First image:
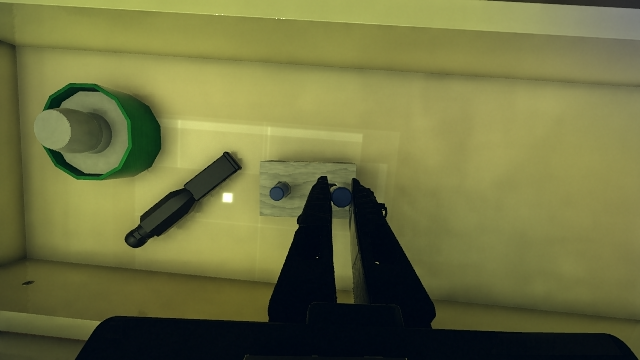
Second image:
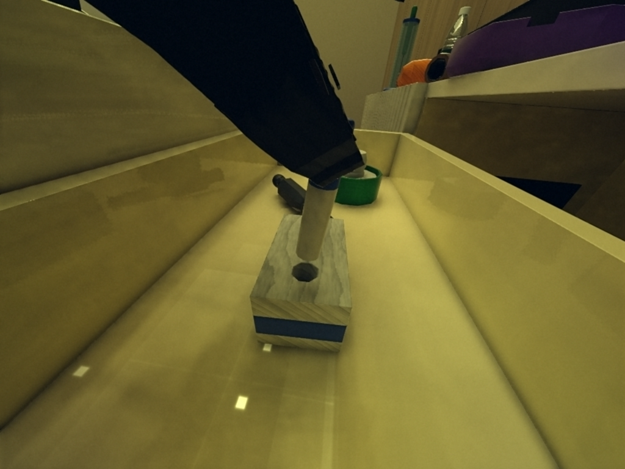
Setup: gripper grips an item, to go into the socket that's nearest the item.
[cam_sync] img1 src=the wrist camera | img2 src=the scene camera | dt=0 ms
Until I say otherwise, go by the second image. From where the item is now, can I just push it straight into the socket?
No. Swing the item's back end 7° left, pivoting on its leading end. Shift the item 0.5 mm left and 2.6 mm away from the camera. Then slide it straight in.
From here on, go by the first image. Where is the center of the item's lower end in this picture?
[336, 193]
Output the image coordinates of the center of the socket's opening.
[331, 191]
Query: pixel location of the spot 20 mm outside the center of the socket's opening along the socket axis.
[331, 196]
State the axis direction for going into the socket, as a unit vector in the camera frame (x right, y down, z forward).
[0.05, -0.10, 0.99]
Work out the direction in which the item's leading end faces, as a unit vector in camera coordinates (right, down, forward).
[0.02, 0.02, 1.00]
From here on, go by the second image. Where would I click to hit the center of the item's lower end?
[307, 253]
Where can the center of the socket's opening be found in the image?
[305, 271]
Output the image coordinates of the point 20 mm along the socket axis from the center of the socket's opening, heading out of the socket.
[307, 230]
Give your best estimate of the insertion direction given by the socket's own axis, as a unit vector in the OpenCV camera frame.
[-0.06, 0.83, 0.56]
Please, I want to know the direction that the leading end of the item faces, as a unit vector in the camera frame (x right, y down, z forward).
[-0.18, 0.79, 0.58]
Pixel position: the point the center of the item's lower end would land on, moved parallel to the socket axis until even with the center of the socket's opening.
[306, 276]
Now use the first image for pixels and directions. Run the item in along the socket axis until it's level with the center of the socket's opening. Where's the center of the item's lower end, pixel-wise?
[335, 190]
